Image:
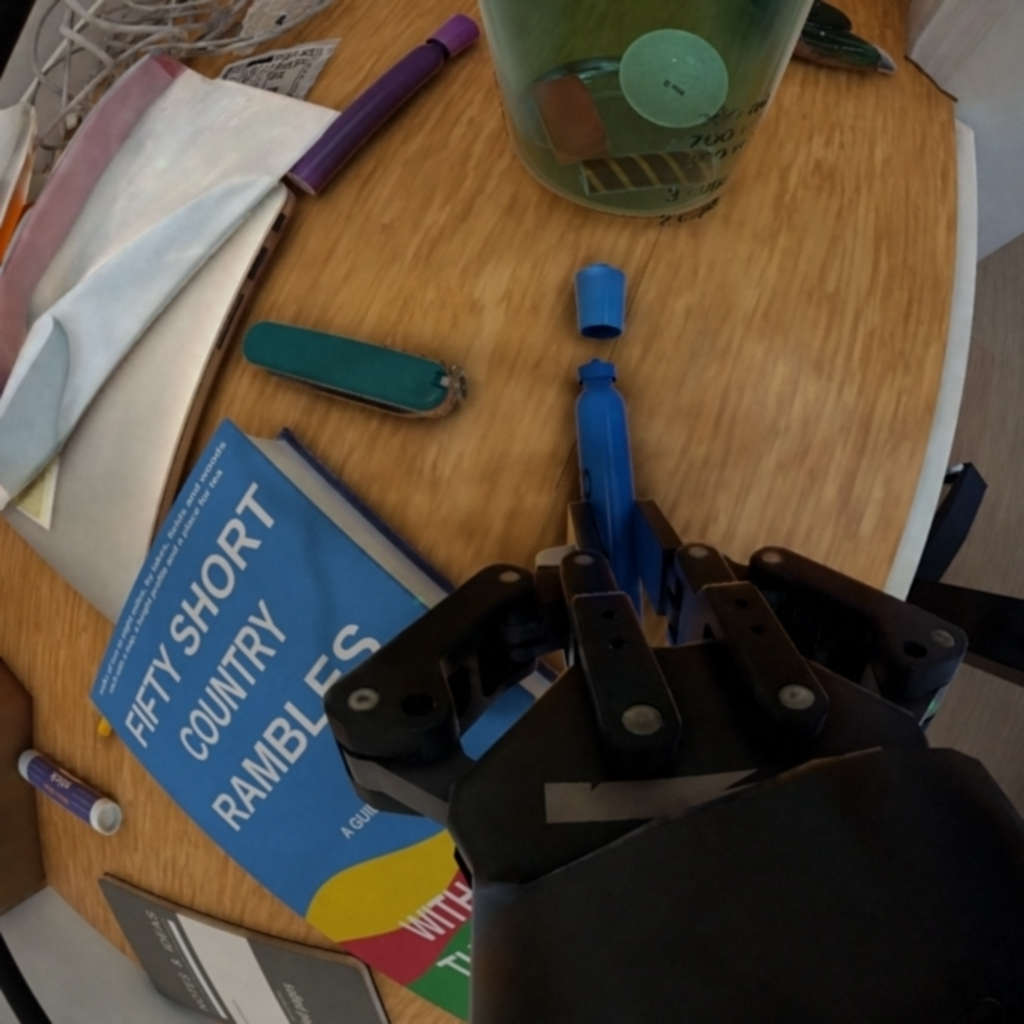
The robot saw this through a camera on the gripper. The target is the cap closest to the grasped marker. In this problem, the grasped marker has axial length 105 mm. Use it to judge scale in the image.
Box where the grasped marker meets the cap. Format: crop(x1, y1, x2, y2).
crop(430, 300, 670, 540)
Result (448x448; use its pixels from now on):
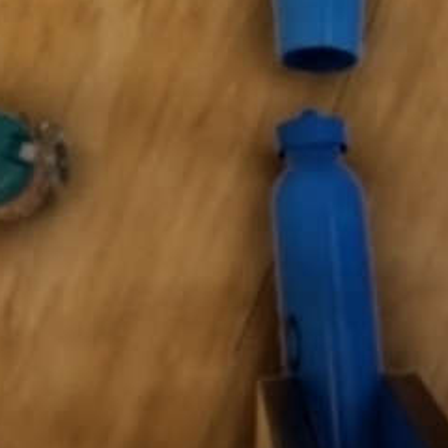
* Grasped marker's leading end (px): (308, 108)
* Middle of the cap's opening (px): (319, 60)
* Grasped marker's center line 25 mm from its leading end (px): (322, 242)
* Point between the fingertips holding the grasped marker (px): (337, 428)
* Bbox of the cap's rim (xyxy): [281, 46, 357, 72]
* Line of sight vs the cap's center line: 70°
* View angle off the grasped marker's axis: 73°
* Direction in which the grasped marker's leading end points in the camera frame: [-0.07, -1.00, 0.02]
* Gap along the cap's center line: 9.5 mm
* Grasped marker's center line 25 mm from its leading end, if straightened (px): (307, 242)
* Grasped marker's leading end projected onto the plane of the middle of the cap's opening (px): (308, 59)

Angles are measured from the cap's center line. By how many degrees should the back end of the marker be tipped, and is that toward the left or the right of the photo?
6°, toward the left.

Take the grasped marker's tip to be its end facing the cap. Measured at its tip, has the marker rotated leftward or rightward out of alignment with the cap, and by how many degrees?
Leftward, 6°

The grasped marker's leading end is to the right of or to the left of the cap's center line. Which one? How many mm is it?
2.1 mm left

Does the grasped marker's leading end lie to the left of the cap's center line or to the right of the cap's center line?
Left
